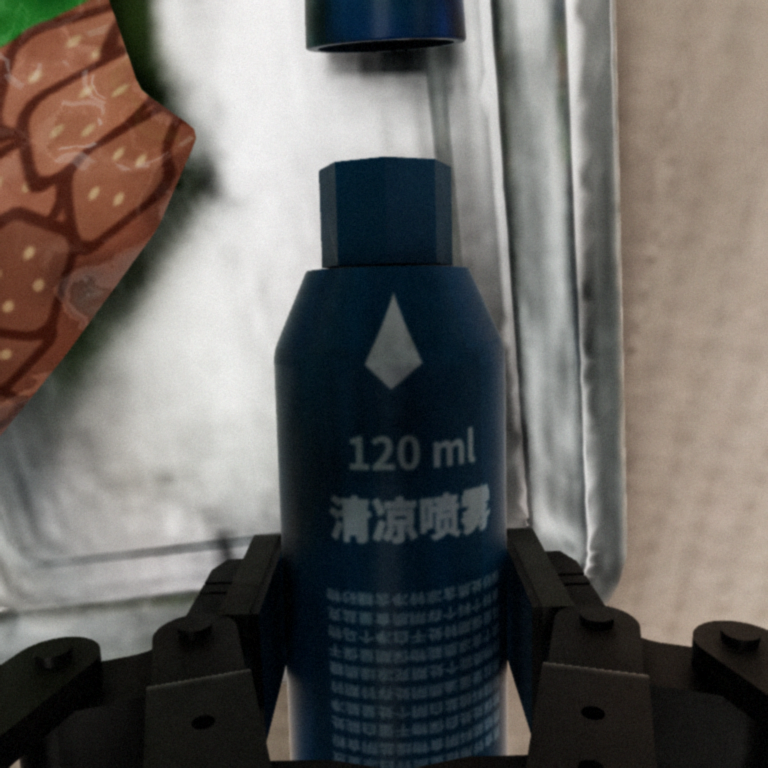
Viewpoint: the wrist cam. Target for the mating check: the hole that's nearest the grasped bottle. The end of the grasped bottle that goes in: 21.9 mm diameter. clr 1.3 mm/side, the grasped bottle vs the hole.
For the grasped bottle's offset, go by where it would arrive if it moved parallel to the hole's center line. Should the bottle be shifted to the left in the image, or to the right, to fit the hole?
It should be shifted to the right.
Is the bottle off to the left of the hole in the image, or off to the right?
It's off to the left.
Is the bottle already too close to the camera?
Yes
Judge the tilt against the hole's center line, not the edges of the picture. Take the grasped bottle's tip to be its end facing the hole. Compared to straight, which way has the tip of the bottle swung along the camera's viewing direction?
Away from the camera
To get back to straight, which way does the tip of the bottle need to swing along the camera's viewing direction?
Toward the camera
